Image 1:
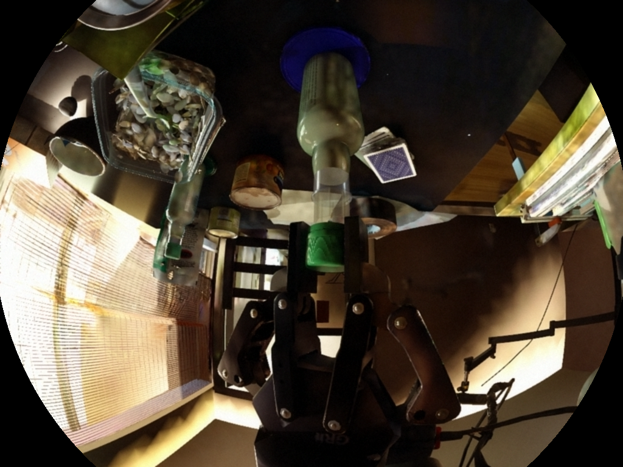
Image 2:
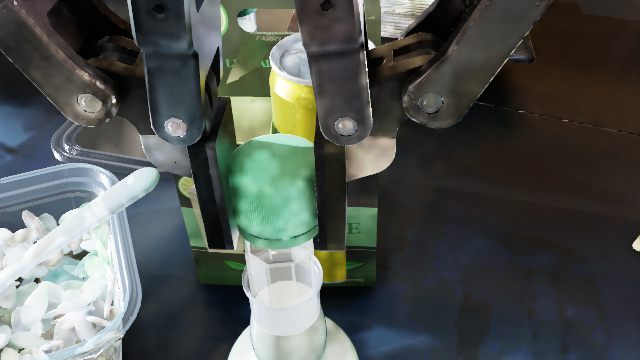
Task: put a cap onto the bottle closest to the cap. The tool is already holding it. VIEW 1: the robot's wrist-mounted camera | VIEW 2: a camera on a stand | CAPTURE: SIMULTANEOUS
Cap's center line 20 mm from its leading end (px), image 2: (275, 161)
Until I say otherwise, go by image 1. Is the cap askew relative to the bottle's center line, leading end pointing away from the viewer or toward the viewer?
Away
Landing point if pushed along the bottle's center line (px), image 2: (282, 234)
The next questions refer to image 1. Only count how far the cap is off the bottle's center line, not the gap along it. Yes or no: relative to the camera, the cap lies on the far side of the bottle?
No
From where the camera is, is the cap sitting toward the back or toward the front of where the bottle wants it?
front
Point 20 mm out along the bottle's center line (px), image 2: (273, 188)
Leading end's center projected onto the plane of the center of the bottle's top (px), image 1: (330, 220)
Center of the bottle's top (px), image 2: (279, 241)
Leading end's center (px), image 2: (280, 218)
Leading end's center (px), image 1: (330, 230)
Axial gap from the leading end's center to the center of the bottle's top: 6.1 mm
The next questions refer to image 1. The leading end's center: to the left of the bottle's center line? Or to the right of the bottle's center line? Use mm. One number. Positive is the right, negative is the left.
-0.5
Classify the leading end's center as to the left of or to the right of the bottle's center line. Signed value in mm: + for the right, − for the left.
-0.5
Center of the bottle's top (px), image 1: (331, 222)
